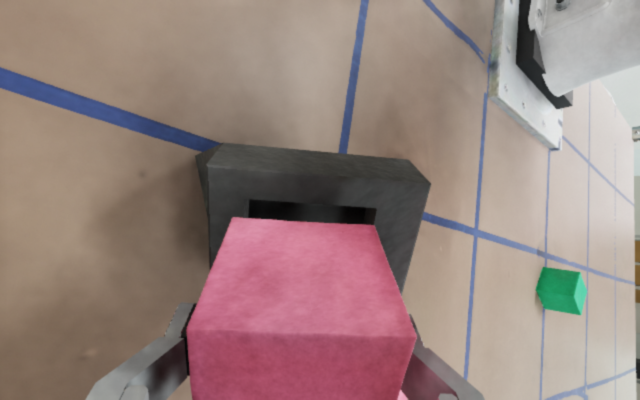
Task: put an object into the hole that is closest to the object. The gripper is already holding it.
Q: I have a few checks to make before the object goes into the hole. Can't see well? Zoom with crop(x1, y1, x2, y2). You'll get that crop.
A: crop(120, 60, 460, 400)
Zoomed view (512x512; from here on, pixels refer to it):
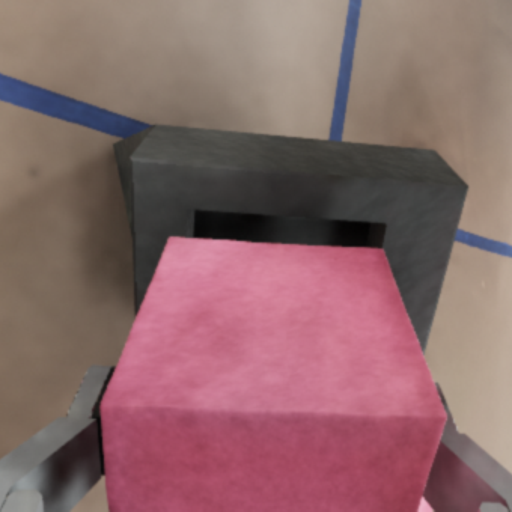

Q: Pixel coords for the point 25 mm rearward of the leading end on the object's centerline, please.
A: (267, 392)

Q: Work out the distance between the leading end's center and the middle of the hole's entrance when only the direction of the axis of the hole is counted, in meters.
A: 0.0192

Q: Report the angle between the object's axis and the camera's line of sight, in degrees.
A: 39

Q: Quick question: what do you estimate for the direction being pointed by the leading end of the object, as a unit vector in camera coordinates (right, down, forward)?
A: [-0.06, -0.43, 0.90]

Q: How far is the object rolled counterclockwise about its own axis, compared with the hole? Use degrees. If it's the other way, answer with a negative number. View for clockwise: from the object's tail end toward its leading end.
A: 0

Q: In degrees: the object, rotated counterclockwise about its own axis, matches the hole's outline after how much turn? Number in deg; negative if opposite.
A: 0

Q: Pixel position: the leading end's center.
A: (268, 328)

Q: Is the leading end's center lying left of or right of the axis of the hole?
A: left

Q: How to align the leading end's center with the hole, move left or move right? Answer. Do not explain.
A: right

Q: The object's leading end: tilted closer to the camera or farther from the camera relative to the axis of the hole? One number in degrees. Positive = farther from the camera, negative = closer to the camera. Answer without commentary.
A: -1

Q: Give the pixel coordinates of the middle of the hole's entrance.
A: (277, 300)

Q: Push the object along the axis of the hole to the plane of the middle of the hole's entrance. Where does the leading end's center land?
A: (268, 291)

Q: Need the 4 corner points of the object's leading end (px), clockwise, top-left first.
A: (165, 233), (383, 247), (351, 405), (167, 399)

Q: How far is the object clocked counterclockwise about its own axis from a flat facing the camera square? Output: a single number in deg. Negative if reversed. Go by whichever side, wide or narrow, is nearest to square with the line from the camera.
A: -4

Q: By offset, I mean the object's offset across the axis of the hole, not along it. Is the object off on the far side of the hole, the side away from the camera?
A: No

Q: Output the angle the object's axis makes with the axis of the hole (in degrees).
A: 1
